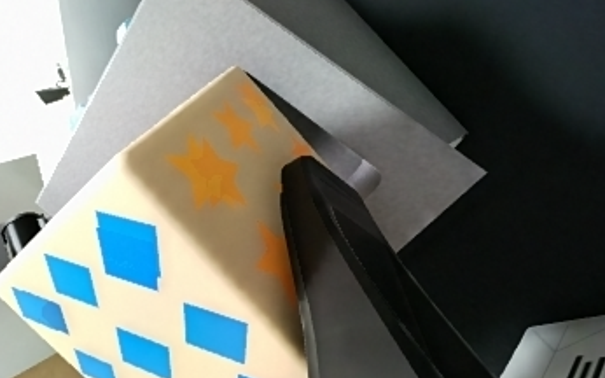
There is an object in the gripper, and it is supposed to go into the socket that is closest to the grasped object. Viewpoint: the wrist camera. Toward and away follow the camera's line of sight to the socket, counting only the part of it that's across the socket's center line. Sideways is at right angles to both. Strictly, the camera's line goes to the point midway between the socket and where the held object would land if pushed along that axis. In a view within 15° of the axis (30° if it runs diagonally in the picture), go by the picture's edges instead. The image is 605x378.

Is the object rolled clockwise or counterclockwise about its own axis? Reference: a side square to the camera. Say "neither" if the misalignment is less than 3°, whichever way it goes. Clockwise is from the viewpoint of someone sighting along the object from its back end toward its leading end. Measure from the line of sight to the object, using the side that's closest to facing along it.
Clockwise
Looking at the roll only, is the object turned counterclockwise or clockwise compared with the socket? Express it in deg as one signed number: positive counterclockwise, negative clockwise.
-13
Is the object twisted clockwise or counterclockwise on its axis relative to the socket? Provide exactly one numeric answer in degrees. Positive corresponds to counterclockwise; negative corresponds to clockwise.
-13
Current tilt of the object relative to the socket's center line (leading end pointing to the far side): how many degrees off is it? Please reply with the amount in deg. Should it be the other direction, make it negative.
-16
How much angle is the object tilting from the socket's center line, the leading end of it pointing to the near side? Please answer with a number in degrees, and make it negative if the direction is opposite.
16
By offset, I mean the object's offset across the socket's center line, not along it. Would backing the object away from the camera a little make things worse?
No
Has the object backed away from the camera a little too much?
No
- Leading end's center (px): (235, 190)
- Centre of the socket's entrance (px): (250, 189)
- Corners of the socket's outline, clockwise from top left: (232, 61), (388, 175), (266, 298), (139, 199)
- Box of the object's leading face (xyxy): [128, 61, 373, 279]
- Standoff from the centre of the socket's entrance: 11.8 mm
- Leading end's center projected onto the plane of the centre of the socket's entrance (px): (240, 180)
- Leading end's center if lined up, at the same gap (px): (246, 199)
